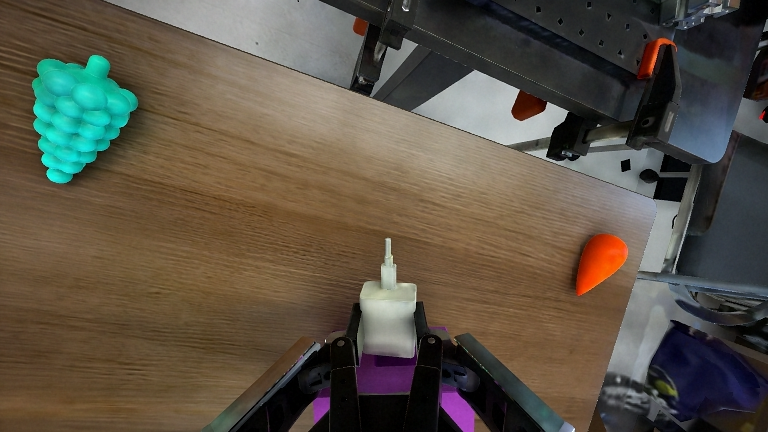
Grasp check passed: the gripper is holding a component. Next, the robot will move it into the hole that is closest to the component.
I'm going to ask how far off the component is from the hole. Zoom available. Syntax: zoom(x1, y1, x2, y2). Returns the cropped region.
zoom(240, 150, 490, 400)
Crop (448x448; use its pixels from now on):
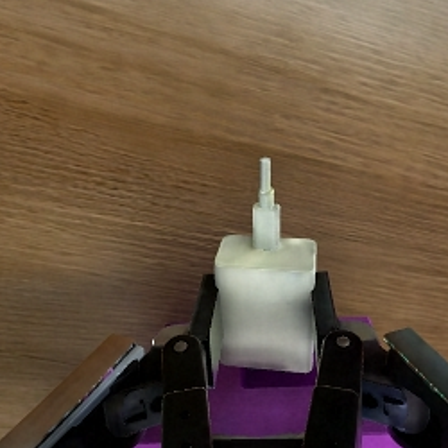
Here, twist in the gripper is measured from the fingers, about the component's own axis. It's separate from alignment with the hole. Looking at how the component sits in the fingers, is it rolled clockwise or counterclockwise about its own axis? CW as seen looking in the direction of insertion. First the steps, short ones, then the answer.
Across its leading end, its midline runs from (251, 364) to (285, 368)
Square in the fingers, that would run from (251, 366) to (285, 366)
So it's rolled about 6° clockwise
Final answer: Clockwise
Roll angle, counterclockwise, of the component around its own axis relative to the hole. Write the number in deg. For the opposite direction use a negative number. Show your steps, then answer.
Across its leading end, its midline runs from (251, 364) to (285, 368)
Matched to the hole, that would run from (251, 367) to (285, 365)
So it's rolled about 10° clockwise
Final answer: -10
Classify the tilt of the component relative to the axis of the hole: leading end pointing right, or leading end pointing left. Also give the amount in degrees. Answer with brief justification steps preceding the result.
Leading end at (268, 366)
50 mm back along its center line: (266, 266)
If it were straight, that would be at (265, 251)
The difference has a component of 0.5 px right
At about 2.56 px/mm, that's 0.5 / 2.56 = 0.2 mm
Its back end leans asin(0.2 / 50) = 0° that way
Final answer: 0°
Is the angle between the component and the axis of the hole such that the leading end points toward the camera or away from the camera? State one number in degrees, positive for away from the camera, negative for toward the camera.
13
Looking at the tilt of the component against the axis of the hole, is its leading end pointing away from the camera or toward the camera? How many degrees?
13° away
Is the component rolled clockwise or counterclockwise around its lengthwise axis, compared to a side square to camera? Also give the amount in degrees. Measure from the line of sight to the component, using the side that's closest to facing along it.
8° clockwise
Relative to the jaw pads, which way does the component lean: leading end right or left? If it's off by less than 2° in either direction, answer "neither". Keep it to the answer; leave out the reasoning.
neither
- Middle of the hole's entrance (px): (285, 369)
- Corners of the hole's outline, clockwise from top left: (240, 355), (326, 352), (334, 385), (239, 388)
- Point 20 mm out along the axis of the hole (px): (284, 325)
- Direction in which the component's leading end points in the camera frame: [0.02, 0.93, 0.36]
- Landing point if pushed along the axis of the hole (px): (268, 372)
